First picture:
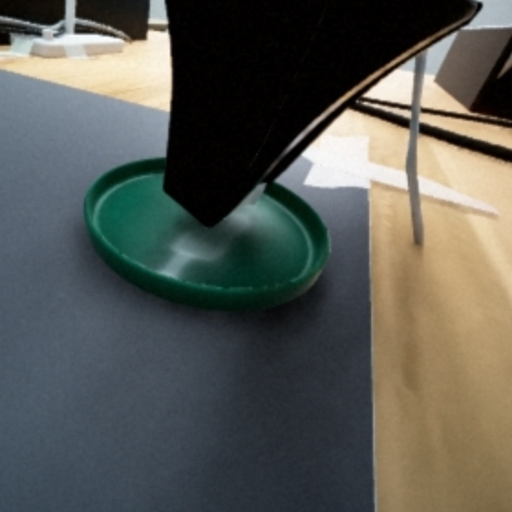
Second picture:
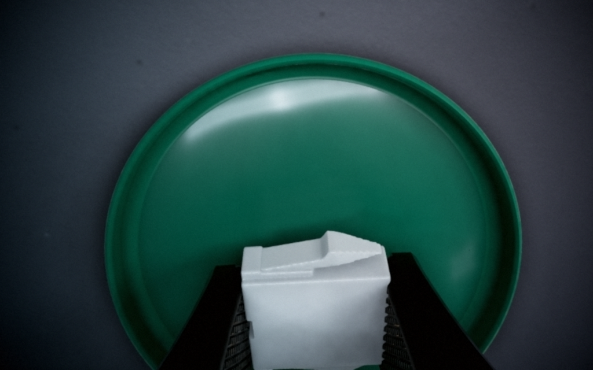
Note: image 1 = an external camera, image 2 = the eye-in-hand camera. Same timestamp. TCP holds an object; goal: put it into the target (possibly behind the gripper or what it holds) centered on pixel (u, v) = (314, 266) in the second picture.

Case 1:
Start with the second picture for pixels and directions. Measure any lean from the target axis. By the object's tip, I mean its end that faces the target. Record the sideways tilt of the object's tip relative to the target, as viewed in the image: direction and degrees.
Right, 2°
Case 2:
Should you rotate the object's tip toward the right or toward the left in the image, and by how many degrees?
Toward the left, 2°
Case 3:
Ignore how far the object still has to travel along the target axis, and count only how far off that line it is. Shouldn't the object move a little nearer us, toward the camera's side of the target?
Yes
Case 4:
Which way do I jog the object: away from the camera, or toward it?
toward
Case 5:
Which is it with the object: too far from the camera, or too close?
Too far from the camera, 1 mm.
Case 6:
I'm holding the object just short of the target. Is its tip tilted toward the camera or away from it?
Toward the camera.
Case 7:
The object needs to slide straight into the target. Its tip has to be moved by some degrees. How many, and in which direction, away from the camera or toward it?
14 degrees, away from the camera.
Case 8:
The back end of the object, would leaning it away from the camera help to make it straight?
No
